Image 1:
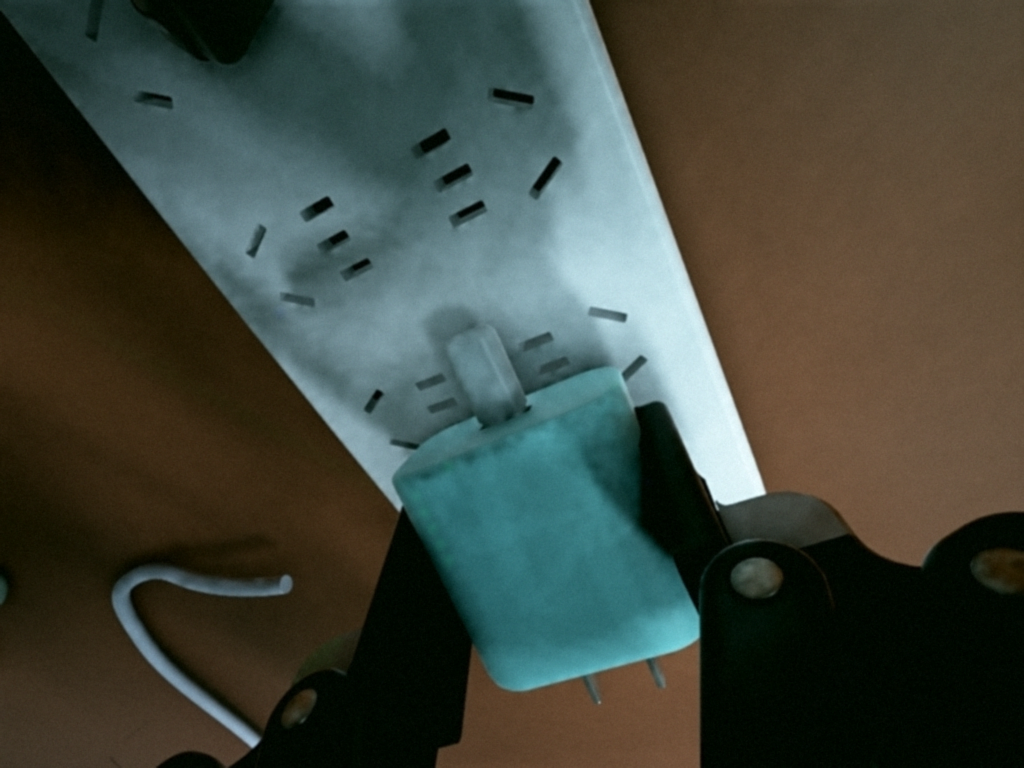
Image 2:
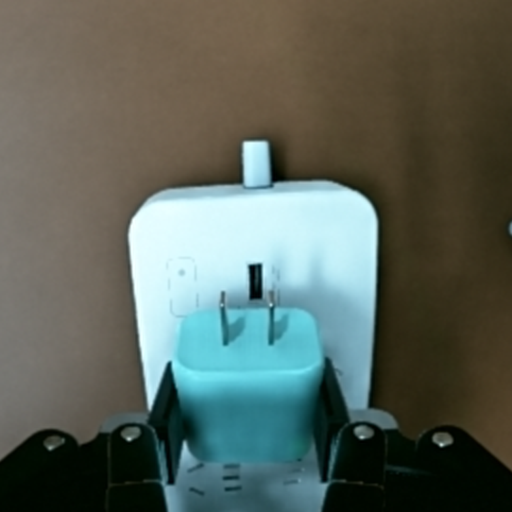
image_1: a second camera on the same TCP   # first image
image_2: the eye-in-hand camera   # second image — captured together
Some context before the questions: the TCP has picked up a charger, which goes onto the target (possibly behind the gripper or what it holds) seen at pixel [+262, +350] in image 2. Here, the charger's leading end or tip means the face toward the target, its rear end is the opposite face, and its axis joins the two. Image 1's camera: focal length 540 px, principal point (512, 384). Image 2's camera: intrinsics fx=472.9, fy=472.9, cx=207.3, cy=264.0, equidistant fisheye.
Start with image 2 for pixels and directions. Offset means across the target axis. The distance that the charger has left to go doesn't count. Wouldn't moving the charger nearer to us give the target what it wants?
No

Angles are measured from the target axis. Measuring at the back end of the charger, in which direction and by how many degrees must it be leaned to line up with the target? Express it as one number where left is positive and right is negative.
-12°

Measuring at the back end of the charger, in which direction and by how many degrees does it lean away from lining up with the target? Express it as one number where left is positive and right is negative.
+12°

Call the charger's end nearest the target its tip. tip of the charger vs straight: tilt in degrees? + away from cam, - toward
-17°

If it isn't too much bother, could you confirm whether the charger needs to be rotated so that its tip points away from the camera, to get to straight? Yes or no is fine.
Yes

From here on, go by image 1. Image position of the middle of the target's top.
(531, 447)

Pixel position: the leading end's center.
(559, 489)

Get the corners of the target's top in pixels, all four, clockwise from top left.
(232, 317), (623, 113), (788, 560), (483, 617)

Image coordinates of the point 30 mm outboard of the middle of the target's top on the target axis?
(514, 554)

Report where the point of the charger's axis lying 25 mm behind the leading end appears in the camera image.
(548, 551)

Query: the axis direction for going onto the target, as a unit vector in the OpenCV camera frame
[0.13, -0.56, 0.82]

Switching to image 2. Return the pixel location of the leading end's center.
(249, 356)

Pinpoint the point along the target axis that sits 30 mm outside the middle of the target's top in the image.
(277, 389)

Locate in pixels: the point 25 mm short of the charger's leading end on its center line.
(248, 414)

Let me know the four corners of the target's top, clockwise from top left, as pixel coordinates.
(126, 205), (378, 190), (364, 455), (159, 478)

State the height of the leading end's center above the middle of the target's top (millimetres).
11.9 mm

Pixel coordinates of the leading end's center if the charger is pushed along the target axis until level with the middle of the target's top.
(244, 342)

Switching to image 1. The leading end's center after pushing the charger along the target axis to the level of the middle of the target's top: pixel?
(563, 451)

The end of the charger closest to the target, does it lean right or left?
It leans right.

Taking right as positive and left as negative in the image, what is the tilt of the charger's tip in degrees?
3°
